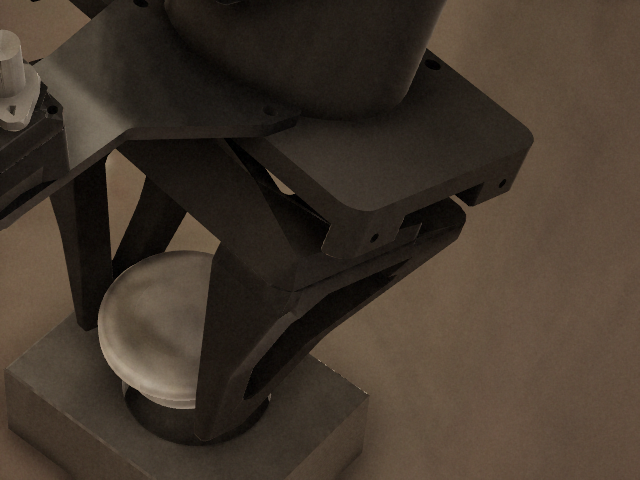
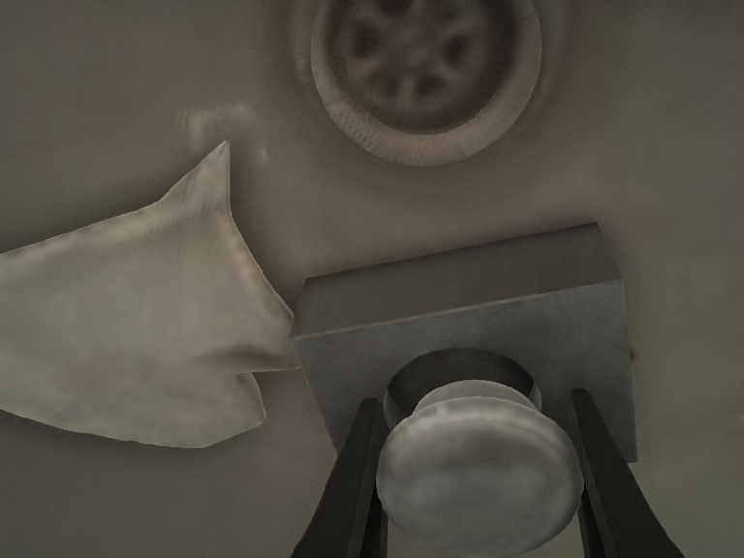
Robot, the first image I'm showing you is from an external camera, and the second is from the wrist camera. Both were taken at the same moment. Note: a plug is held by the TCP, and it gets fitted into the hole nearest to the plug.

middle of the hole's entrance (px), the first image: (197, 384)
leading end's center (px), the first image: (186, 357)
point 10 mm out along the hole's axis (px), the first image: (198, 360)
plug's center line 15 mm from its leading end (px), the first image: (184, 323)
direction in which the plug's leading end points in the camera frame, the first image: [-0.02, 0.59, 0.81]
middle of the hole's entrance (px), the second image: (461, 408)
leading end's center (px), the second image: (474, 433)
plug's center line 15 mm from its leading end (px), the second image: (477, 483)
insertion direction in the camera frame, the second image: [0.07, -0.54, 0.84]
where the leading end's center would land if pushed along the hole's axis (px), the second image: (472, 403)
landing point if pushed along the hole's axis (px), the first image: (185, 380)
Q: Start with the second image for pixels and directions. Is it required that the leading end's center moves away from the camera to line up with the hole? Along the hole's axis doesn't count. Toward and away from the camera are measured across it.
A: yes
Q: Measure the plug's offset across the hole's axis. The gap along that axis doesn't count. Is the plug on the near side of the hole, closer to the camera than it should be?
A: Yes
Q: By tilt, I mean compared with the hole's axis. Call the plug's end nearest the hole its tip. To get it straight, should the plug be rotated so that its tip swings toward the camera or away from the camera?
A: Toward the camera
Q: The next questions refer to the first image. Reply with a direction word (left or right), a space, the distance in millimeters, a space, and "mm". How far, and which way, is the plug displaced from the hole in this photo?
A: left 3 mm
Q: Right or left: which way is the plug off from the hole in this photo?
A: It's off to the left.
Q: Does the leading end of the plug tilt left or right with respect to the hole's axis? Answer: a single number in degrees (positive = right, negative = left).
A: 2
